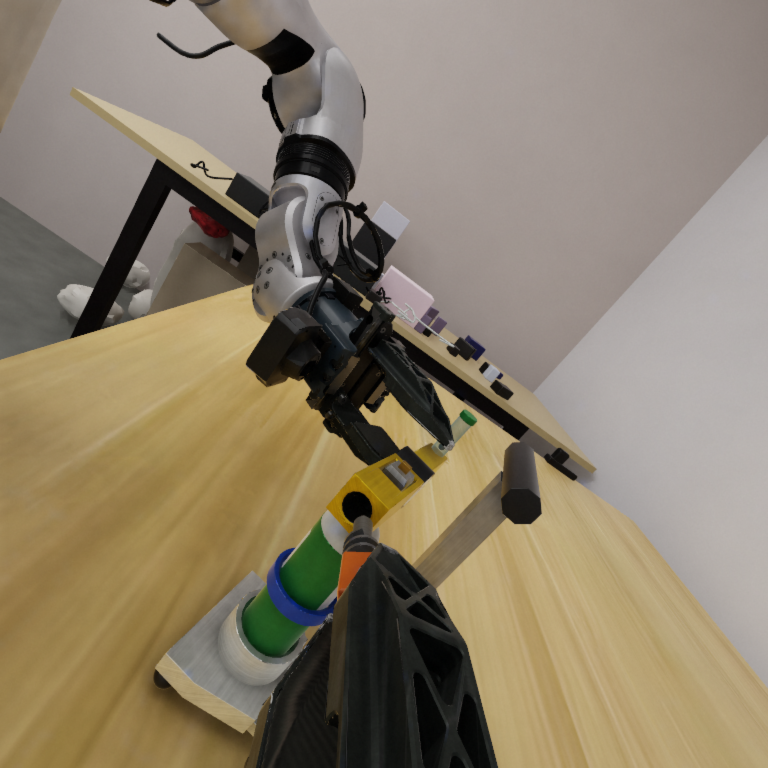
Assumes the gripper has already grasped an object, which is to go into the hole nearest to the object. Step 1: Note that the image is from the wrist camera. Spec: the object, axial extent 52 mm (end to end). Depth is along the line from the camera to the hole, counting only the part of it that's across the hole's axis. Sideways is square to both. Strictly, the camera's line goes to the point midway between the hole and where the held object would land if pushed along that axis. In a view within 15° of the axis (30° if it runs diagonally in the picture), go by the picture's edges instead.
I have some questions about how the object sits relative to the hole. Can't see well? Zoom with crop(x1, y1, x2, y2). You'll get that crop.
crop(280, 440, 410, 570)
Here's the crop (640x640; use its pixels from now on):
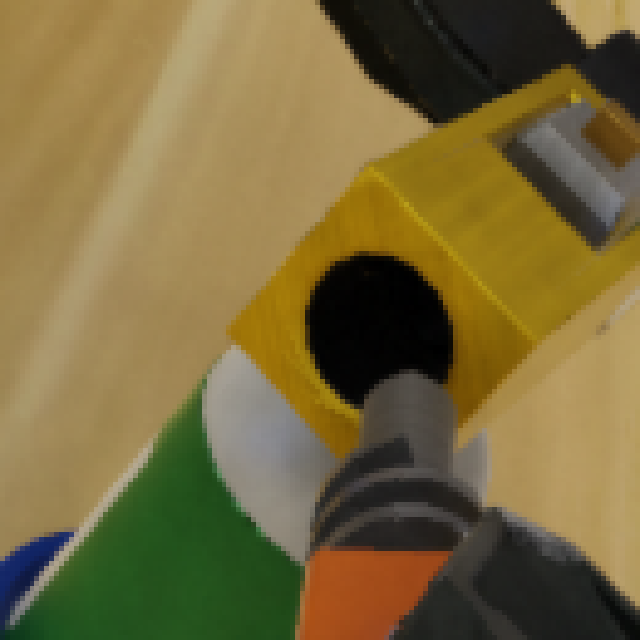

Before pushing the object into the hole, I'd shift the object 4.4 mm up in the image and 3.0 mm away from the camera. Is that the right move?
Not yet. Swing the object's rear end 25° up in the image and 11° away from the camera, pivoting on its leading end. Then make that move, and guide it straight in.

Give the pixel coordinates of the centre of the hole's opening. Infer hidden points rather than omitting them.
(376,336)

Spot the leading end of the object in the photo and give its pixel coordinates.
(412,383)

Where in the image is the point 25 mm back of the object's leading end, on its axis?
(393,605)

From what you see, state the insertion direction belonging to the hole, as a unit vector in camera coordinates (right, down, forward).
[0.41, -0.04, 0.91]

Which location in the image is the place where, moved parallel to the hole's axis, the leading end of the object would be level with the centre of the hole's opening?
(435,367)
